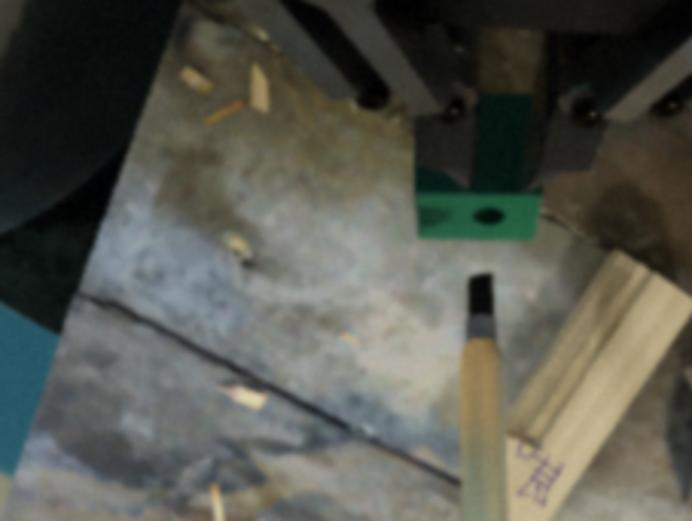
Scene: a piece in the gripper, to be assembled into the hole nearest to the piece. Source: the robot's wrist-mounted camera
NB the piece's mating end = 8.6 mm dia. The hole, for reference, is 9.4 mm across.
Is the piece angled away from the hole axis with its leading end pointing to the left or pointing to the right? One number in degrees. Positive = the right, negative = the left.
0
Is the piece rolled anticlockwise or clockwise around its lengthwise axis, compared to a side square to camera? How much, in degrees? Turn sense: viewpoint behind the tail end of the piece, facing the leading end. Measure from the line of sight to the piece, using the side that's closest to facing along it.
Can't tell exactly from this view: somewhere between 10 degrees clockwise and 36 degrees anticlockwise. A closer look or another angle would help.
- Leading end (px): (480,273)
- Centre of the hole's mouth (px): (489,216)
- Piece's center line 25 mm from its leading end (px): (482,359)
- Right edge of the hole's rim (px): (505,216)
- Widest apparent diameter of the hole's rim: 33 px
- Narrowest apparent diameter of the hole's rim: 17 px
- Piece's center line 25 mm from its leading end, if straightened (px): (481,359)
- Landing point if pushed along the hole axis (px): (479,212)
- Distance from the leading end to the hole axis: 3.5 mm
